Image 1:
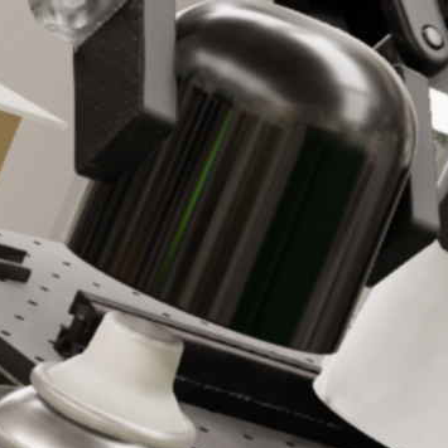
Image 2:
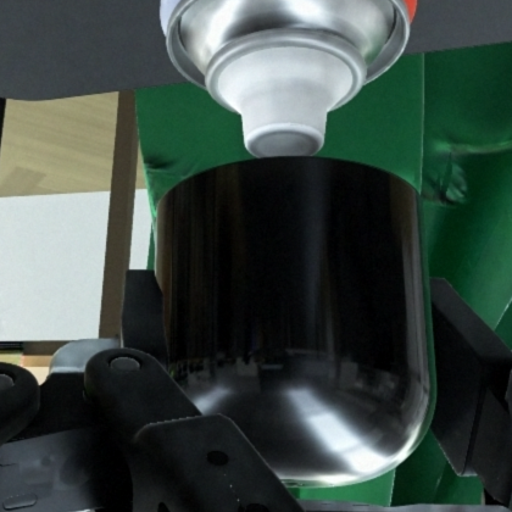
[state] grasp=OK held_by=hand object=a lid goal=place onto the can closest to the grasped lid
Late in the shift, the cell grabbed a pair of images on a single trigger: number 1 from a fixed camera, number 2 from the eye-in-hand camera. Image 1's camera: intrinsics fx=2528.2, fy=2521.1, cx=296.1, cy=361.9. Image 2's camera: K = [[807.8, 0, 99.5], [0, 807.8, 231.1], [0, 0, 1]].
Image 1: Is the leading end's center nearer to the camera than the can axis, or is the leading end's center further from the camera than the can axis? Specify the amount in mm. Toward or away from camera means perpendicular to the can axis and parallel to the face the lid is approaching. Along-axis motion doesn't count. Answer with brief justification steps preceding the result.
Image 1: leading end at (200, 294), can at (146, 327)
Image 2: leading end at (285, 216), can at (283, 146)
Let g be the gap along the axis, d the offset away from image 1's camera, and s the offset to the right in image 1
s ≈ 6.8 mm
In image 1 it looks 9.1 mm out along the axis: 0.98 g + 0.2 d = 9.1
In image 2 it looks 0.3 mm across the axis (right is positive): 0.64 d + 0.77 s = 0.3
Solving: g = 10.9 mm, d = -7.7 mm
=> Nearer, 7.7 mm

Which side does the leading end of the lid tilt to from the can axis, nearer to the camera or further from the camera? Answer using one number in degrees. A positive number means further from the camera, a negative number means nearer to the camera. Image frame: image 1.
-2

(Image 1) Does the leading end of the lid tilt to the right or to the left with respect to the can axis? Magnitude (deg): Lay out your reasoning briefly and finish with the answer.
Leading end at (200, 294)
50 mm back along its center line: (307, 36)
If it were straight, that would be at (309, 37)
The difference has a component of 2.5 px to the left
At about 5.69 px/mm, that's 2.5 / 5.69 = 0.4 mm
Its back end leans asin(0.4 / 50) = 0° that way
=> 0°

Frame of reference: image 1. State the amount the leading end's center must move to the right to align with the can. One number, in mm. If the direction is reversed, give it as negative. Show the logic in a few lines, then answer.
Leading end at (200, 294), can at (146, 327)
Gap along the axis ≈ 10.9 mm
Pushed straight on, it lands at (177, 349)
Its miss has a component of 37.6 px to the right
Scale that way ≈ 5.51 px/mm
Offset = 37.6 / 5.51 = 6.8 mm
=> -6.8
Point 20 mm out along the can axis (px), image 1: (187, 227)
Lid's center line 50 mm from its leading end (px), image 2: (290, 466)
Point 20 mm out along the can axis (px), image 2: (283, 240)
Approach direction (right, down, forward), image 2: [0.08, -0.93, 0.35]
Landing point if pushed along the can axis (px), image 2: (285, 168)
